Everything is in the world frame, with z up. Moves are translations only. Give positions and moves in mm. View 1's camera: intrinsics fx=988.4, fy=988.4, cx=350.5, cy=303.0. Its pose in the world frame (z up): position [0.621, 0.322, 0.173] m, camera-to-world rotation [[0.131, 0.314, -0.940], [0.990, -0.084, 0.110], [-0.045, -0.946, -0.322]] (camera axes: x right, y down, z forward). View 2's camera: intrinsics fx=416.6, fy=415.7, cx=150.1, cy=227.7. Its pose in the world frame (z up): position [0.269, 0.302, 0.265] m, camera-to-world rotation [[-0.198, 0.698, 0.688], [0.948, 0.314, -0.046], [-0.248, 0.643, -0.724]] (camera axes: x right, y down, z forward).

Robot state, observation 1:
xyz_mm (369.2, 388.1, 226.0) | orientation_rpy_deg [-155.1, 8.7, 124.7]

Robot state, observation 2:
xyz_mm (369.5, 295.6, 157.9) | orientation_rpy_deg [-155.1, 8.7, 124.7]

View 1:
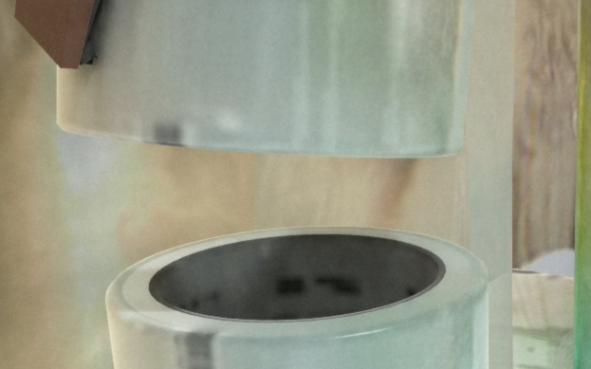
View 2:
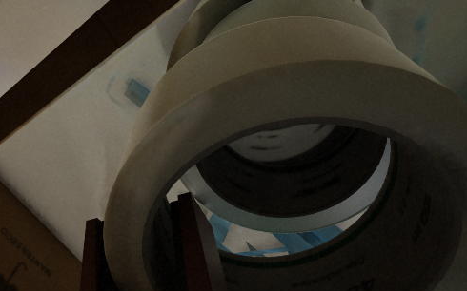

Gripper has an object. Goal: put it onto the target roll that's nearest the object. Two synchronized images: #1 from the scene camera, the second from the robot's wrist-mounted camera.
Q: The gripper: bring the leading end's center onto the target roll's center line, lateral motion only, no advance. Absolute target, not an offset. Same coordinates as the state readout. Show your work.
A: Now at (369.5, 295.6, 157.9)
Move by (6.3, 6.6, 0.0)
x: 369.5 + 6.3 = 375.8
y: 295.6 + 6.6 = 302.2
z: 157.9 + 0.0 = 157.9
=> (375.8, 302.2, 157.9)
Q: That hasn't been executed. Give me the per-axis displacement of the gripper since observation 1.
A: (0.3, -92.5, -68.1)
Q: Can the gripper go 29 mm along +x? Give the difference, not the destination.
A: (29.0, 0.0, 0.0)
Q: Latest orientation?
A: [-155.1, 8.7, 124.7]
